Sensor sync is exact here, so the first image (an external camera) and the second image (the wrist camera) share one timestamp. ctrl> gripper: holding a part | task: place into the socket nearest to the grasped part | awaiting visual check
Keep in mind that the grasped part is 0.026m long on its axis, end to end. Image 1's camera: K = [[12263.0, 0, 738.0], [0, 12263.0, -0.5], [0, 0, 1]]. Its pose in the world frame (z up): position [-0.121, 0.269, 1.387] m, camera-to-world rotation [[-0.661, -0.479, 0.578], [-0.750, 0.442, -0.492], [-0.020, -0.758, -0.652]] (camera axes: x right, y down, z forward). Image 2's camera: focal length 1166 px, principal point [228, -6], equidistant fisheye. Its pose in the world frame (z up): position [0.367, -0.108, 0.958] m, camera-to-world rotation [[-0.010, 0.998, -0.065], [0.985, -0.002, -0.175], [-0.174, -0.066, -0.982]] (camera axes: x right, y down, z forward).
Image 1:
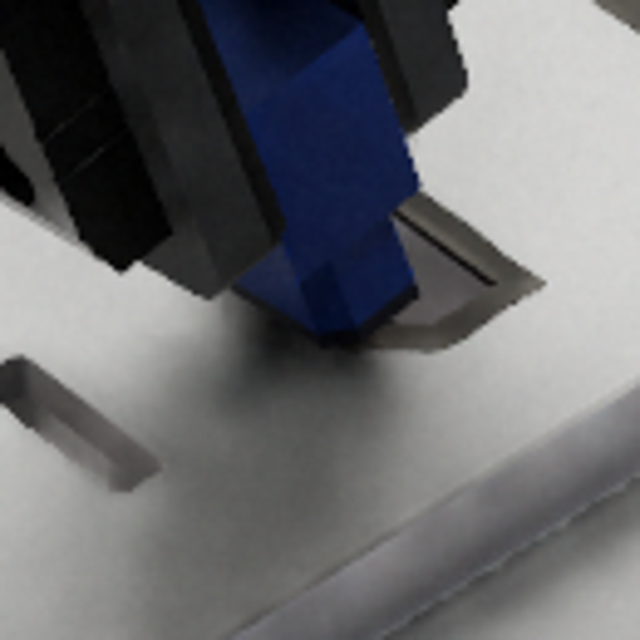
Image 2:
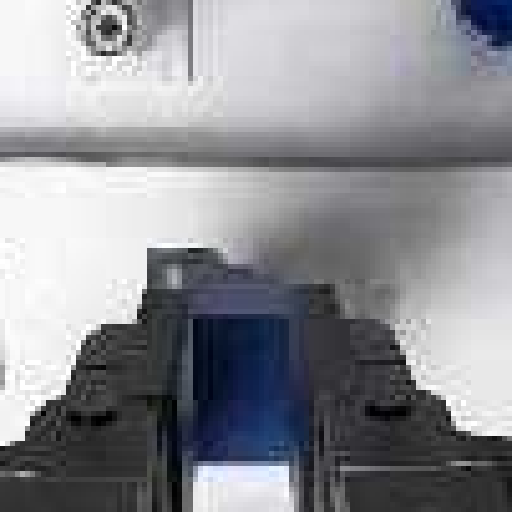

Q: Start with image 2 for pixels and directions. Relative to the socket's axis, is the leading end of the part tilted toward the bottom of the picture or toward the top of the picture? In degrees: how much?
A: 9 degrees up
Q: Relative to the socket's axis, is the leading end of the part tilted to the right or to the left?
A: left
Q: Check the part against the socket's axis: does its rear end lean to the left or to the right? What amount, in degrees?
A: 10 degrees right
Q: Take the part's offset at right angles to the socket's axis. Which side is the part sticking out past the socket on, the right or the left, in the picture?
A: right
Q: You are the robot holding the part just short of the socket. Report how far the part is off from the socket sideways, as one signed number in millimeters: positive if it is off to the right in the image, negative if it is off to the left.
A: +6.9 mm
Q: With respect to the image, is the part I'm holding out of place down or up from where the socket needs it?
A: up
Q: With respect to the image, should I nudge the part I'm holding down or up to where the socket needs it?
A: down
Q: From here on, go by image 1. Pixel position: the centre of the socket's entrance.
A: [362, 252]
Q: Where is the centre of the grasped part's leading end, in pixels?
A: [311, 284]
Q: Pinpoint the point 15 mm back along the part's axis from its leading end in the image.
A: [254, 132]
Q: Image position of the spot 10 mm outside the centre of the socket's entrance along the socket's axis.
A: [357, 149]
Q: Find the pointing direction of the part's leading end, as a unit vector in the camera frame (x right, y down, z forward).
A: [0.25, 0.74, 0.63]
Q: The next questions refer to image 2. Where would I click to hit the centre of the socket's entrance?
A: [196, 328]
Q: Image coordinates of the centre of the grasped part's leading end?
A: [239, 317]
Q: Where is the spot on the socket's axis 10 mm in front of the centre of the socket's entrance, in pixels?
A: [182, 343]
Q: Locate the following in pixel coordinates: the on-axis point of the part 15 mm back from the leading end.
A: [239, 357]
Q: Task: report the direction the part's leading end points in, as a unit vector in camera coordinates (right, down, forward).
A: [0.00, -0.09, 1.00]
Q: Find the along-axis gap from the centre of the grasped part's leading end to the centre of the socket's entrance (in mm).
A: 2.8
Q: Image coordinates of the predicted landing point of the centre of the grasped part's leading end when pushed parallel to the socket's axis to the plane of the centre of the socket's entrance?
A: [242, 314]
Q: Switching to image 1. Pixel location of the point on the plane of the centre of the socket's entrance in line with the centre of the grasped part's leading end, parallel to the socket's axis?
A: [313, 312]
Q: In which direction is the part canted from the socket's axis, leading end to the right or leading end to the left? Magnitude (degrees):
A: 13 degrees right
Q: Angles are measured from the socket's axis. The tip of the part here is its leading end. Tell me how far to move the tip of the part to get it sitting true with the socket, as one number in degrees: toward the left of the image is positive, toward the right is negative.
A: 13°
